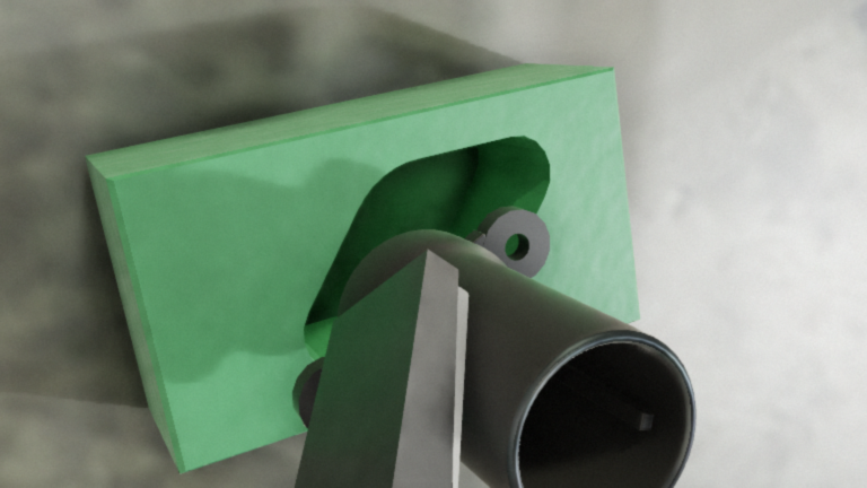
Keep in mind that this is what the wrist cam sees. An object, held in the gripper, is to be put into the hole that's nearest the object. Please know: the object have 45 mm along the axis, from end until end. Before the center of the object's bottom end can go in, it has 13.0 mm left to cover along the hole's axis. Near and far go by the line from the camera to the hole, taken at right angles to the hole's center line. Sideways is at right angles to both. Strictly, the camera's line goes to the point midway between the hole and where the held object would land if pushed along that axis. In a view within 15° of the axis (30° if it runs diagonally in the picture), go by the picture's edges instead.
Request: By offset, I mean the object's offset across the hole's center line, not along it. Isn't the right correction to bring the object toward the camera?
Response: No
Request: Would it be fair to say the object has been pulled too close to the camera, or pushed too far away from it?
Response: pulled
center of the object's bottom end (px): x=420, y=315
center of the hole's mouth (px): x=432, y=251
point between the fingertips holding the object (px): x=495, y=365
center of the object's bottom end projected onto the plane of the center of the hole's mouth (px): x=385, y=293
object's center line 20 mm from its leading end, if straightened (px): x=489, y=358
